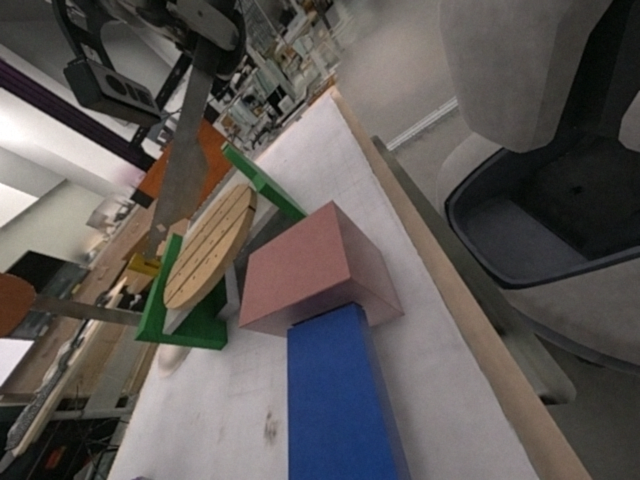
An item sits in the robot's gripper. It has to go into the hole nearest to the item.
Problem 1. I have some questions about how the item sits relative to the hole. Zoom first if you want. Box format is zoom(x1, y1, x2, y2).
zoom(120, 180, 420, 480)
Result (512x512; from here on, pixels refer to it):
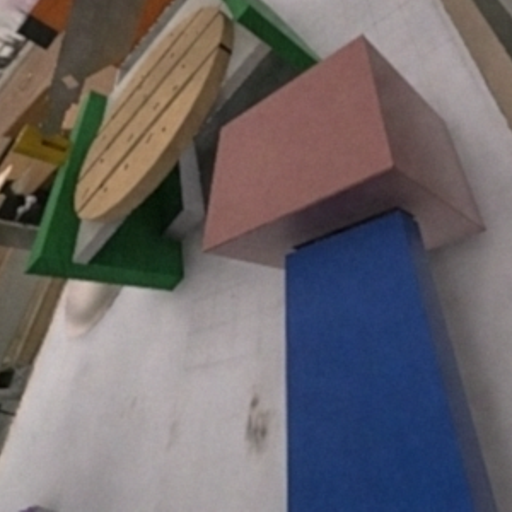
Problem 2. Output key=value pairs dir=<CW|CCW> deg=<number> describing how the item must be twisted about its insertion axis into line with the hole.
dir=CCW deg=3
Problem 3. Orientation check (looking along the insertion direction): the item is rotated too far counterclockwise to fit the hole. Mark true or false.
False
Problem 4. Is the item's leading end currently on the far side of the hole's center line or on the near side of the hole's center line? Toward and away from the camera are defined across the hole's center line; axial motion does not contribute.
near side
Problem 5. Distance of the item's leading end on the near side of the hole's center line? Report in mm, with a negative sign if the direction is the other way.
7
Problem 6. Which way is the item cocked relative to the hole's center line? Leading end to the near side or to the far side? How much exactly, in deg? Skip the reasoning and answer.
far side, 1°
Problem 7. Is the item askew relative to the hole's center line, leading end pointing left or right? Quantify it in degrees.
left, 1°
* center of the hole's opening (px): (350,232)
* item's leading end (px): (348,238)
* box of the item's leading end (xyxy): [283, 210, 418, 261]
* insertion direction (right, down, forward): [-0.10, -0.75, 0.65]
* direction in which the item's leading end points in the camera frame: [-0.12, -0.74, 0.66]
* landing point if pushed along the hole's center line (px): (347,226)
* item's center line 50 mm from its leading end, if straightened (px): (370,429)
